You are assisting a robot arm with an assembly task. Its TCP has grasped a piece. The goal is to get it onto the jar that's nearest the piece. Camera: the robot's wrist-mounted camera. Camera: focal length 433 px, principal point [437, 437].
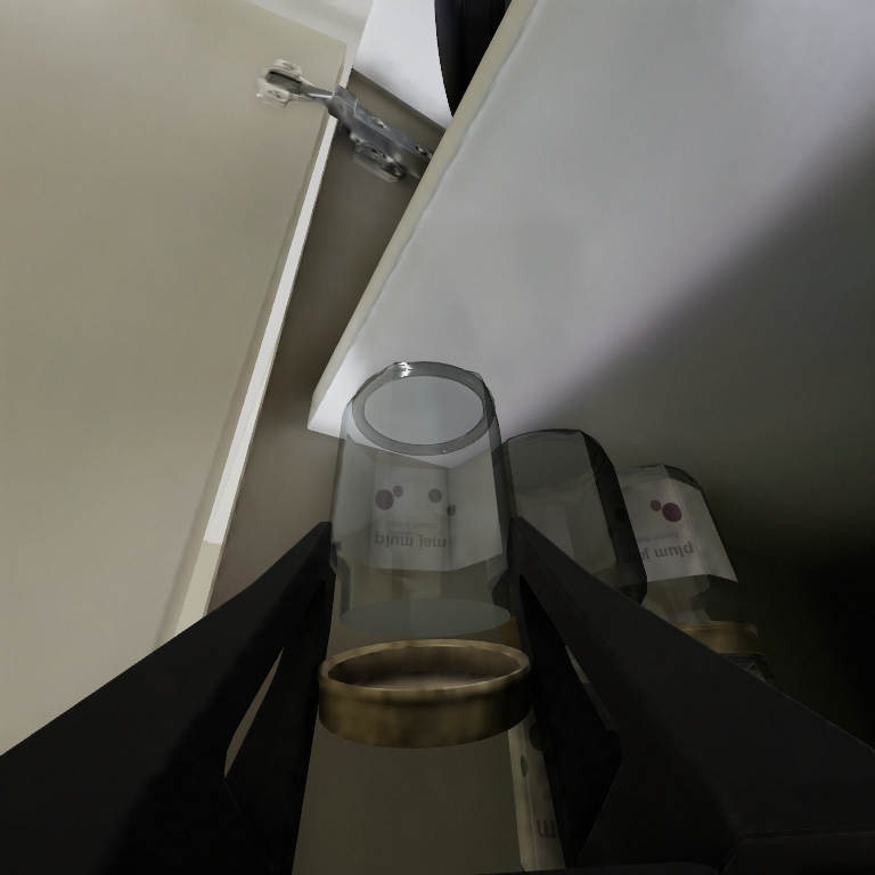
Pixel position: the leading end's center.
[424, 658]

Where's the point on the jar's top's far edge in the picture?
[425, 637]

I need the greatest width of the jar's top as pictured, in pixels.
172

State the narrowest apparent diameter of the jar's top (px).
39

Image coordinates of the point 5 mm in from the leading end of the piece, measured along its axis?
[425, 682]

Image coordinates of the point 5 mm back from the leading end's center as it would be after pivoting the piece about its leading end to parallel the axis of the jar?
[424, 683]

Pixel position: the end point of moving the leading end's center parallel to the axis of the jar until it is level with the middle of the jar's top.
[424, 620]

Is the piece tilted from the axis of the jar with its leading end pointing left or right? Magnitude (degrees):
1° left

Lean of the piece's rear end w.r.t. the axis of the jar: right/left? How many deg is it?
1° right

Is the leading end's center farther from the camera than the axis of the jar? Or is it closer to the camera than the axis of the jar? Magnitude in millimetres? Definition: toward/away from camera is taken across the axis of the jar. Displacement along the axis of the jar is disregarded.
0.5 mm closer

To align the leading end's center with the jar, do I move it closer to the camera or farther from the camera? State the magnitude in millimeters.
0.5 mm farther

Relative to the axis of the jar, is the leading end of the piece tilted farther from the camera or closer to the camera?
Closer

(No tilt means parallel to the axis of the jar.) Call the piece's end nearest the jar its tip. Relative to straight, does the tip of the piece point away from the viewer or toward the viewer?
toward
